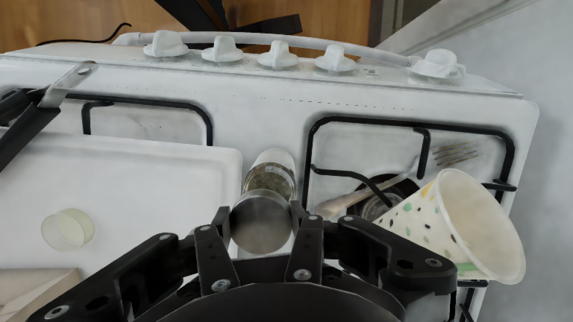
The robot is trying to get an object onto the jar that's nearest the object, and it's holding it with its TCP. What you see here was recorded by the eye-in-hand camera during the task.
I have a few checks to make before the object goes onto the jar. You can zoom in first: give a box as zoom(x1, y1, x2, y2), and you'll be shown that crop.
zoom(200, 120, 370, 290)
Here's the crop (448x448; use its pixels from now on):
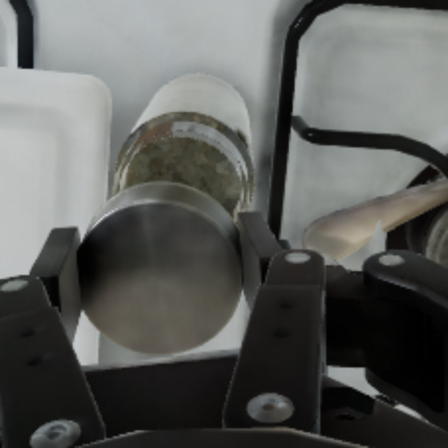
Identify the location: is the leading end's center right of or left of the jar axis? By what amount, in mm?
Left, 0.7 mm
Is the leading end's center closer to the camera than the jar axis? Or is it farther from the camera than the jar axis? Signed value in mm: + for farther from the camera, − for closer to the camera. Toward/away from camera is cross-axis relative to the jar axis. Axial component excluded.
17.2
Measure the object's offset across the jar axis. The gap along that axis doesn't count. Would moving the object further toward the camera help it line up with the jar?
Yes
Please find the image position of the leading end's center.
[163, 257]
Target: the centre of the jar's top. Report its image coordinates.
[180, 196]
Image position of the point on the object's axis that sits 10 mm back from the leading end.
[159, 273]
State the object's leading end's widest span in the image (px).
162 px
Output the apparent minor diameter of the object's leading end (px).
149 px
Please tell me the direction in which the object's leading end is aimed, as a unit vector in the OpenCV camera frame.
[0.02, -0.20, 0.98]
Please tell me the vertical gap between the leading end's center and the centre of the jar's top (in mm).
3.8 mm
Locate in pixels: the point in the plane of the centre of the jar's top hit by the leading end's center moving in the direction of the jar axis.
[165, 251]
